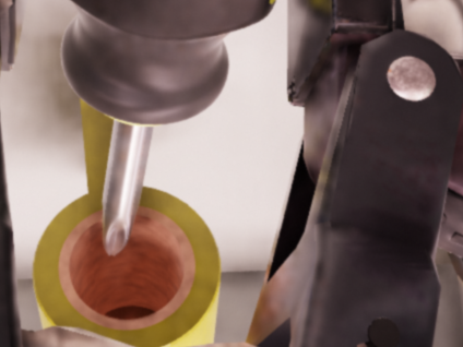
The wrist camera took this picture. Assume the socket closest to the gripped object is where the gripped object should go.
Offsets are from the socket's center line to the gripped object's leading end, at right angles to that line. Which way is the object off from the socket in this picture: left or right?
left
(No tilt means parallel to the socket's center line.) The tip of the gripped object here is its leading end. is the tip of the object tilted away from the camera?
no
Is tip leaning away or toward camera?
toward
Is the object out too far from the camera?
Yes
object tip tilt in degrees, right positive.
-9
